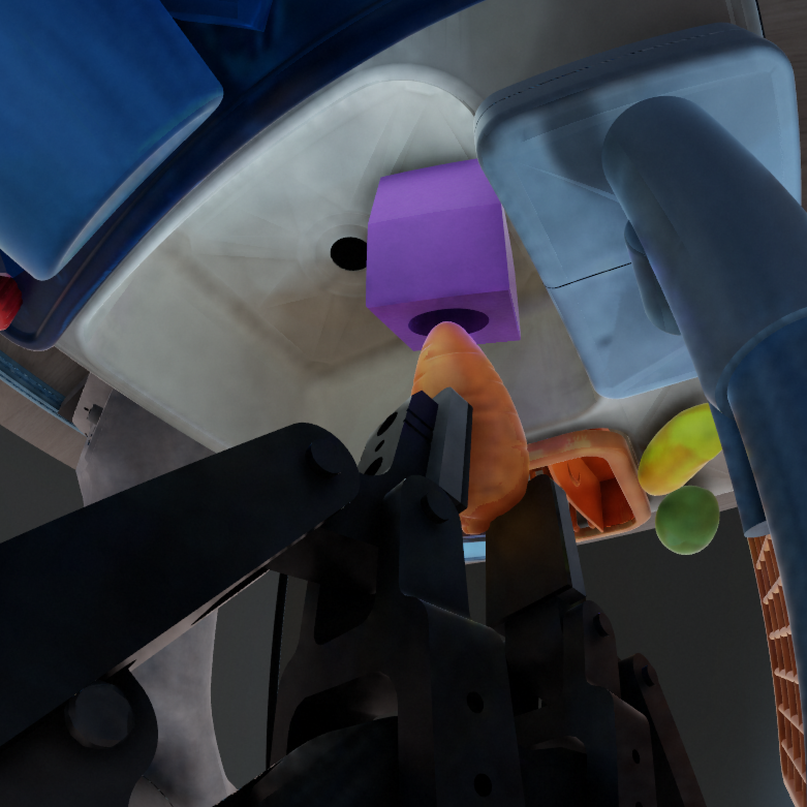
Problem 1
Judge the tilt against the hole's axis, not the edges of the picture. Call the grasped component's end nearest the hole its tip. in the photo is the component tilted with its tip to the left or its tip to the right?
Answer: left
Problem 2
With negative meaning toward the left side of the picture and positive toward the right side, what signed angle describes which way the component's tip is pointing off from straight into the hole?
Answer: -5.7°
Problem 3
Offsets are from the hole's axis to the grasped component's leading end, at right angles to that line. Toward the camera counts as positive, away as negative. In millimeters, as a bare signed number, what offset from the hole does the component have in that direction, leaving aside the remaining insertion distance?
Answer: 17.6
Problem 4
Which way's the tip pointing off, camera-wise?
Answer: Away from the camera.
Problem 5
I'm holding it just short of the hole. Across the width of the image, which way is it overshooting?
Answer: To the left.
